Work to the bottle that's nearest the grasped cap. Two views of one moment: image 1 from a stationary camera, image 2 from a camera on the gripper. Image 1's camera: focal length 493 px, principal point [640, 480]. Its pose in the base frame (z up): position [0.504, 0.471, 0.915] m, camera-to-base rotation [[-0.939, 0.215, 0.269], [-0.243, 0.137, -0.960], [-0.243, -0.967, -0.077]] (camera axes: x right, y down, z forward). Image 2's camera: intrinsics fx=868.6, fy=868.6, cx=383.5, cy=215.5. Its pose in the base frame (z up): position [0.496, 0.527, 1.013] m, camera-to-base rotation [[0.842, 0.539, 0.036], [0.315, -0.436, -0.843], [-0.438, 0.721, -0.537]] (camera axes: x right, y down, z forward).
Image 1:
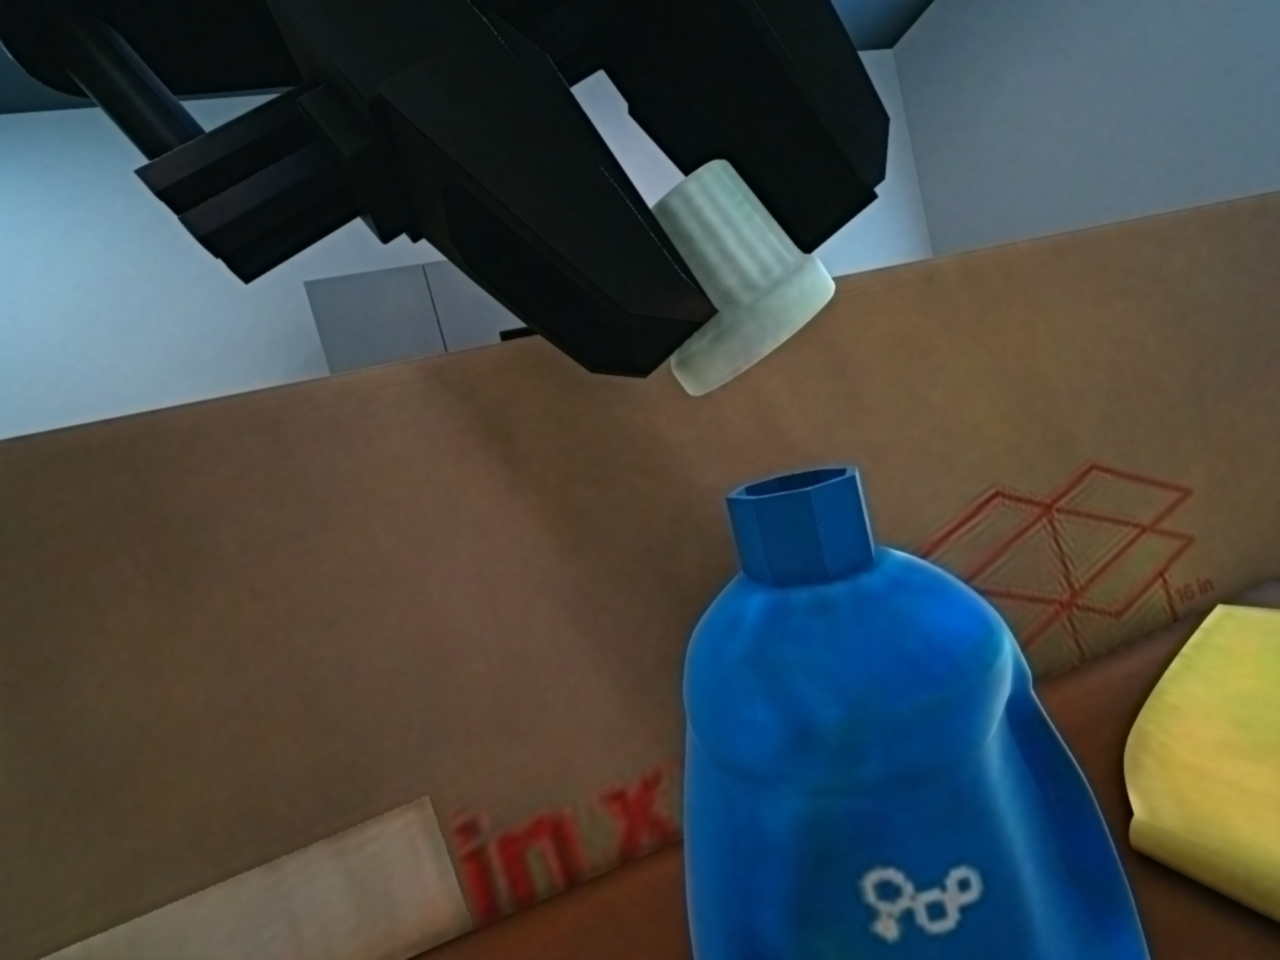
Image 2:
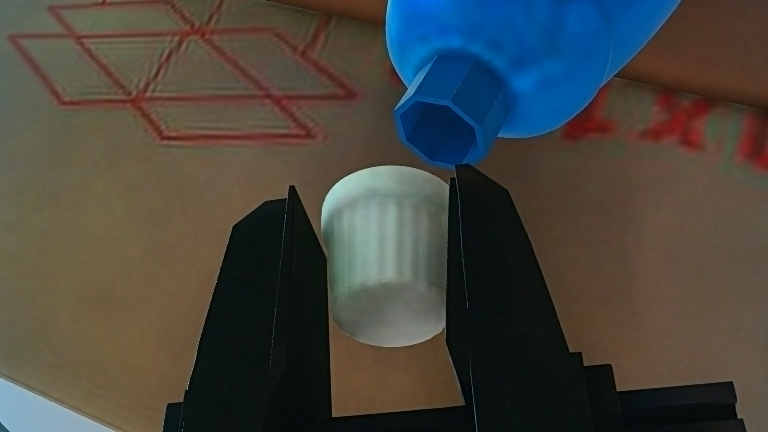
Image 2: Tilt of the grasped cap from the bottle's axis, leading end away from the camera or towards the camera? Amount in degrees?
Away, 13°

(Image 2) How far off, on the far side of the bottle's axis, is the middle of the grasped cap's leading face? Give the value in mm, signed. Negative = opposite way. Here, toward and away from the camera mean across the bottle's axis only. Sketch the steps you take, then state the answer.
Image 2: leading end at [391, 211], bottle at [439, 133]
Image 1: leading end at [760, 345], bottle at [790, 481]
Let g be the gap along the axis, d the offset away from image 2's camera, and s the offset to the right in image 2
s ≈ -0.1 mm
In image 2 it looks 16.8 mm out along the axis: 0.78 g + 0.63 d = 16.8
In image 1 it looks 21.3 mm out along the axis: 0.99 g + 0.15 d - 0.01 s = 21.3
Solving: g = 21.5 mm, d = 0.0 mm
Answer: 0.0

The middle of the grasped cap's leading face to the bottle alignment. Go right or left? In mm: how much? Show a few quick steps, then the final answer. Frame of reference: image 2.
Leading end at [391, 211], bottle at [439, 133]
Gap along the axis ≈ 21.5 mm
Pushed straight on, it lands at [438, 133]
Its miss has a component of 0.6 px left
Scale that way ≈ 5.0 px/mm
Offset = 0.6 / 5.0 = 0.1 mm
Answer: Right, 0.1 mm

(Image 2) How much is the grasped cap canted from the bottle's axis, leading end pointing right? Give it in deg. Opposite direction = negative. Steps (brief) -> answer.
Leading end at [391, 211]
20 mm back along its center line: [391, 298]
If it were straight, that would be at [341, 293]
The difference has a component of 44.4 px right
At about 5.79 px/mm, that's 44.4 / 5.79 = 7.7 mm
Its back end leans asin(7.7 / 20) = 23° that way, so its leading end points left
Answer: -23
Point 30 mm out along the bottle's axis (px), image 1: [747, 290]
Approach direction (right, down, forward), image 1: [0.24, 0.97, 0.08]
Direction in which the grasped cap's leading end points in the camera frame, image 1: [0.62, 0.76, 0.19]
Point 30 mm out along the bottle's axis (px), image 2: [372, 244]
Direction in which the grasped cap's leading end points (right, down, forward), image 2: [0.01, -0.75, 0.66]
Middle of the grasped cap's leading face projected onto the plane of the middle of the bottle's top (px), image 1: [791, 481]

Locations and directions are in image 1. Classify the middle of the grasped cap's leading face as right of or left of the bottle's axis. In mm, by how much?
Right, 0.1 mm
